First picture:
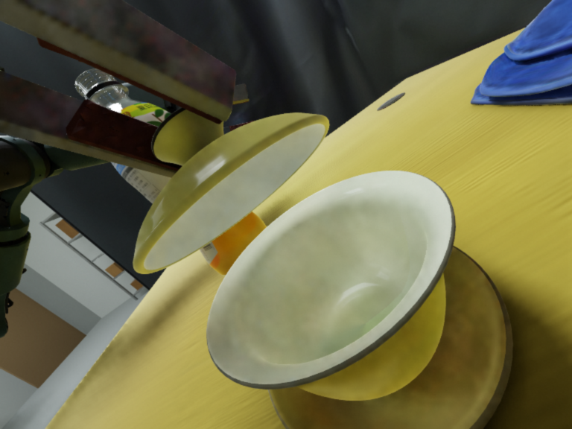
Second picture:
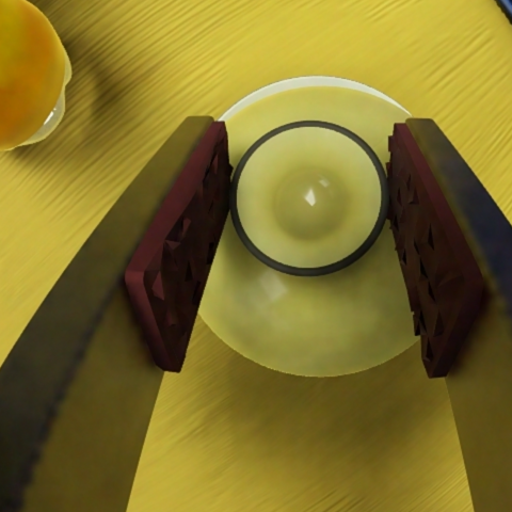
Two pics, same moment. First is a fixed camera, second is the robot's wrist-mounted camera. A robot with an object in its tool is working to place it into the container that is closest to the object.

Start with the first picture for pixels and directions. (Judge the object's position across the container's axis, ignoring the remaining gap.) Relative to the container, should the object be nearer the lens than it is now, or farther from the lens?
Nearer
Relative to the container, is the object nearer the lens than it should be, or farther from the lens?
Farther
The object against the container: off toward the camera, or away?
away
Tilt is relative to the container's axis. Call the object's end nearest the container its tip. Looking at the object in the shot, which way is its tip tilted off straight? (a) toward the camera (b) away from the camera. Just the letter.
a
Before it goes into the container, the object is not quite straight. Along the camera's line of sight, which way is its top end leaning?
Away from the camera
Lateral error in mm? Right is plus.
-7.3 mm
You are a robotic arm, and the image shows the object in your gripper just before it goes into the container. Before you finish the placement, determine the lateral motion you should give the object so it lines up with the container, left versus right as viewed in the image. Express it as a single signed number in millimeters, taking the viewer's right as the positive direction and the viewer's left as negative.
+7.3 mm
